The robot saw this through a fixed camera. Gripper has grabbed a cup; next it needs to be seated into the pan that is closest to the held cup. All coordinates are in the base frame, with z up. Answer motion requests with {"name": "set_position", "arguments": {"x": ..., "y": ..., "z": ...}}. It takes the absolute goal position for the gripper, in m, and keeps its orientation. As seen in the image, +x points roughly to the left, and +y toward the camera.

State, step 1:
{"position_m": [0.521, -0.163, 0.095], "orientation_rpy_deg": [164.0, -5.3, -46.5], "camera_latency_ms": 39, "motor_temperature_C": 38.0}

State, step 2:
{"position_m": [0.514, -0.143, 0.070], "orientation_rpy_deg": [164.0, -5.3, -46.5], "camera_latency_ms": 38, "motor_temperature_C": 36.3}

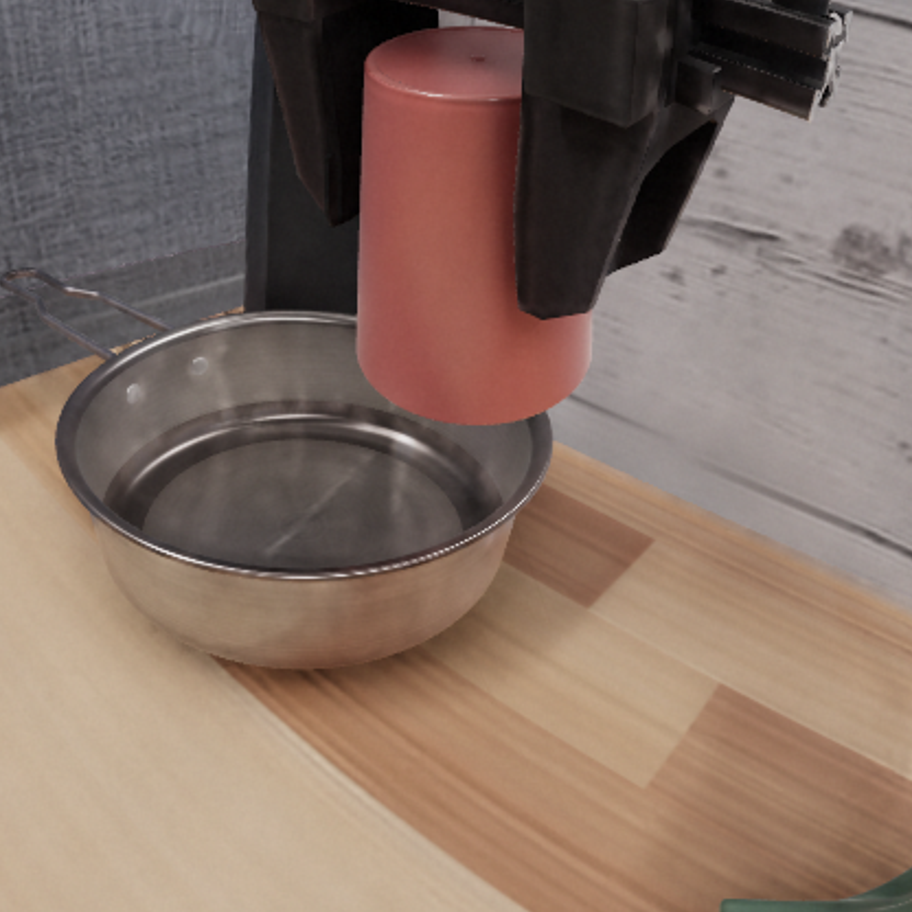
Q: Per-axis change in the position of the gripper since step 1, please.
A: [-0.007, 0.020, -0.025]
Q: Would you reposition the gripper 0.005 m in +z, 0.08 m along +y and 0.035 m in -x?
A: {"name": "set_position", "arguments": {"x": 0.479, "y": -0.063, "z": 0.075}}
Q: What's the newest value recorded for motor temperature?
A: 36.3 C
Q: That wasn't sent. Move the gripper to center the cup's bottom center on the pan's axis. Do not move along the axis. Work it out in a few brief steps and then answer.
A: Now at [0.514, -0.143, 0.070]
Move by [0.031, -0.007, 0.000]
x: 0.514 + 0.031 = 0.545
y: -0.143 - 0.007 = -0.150
z: 0.070 + 0.000 = 0.070
Final answer: {"name": "set_position", "arguments": {"x": 0.545, "y": -0.150, "z": 0.070}}
